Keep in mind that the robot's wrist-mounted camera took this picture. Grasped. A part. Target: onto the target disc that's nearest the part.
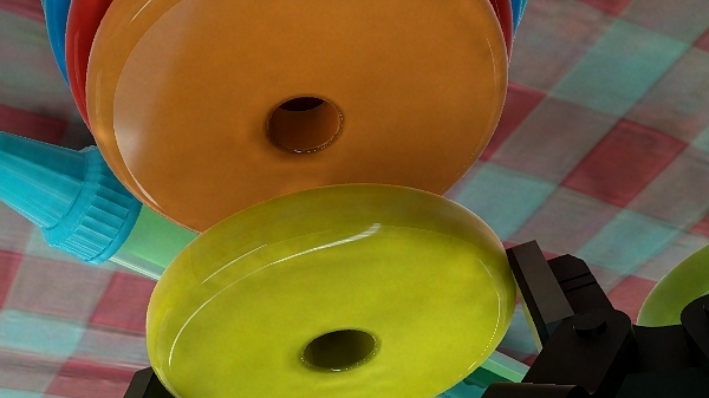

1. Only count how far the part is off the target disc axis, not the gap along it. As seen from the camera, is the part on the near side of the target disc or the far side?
far
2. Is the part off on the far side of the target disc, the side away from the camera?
Yes
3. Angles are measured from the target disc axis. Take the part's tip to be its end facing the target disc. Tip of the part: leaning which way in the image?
Left
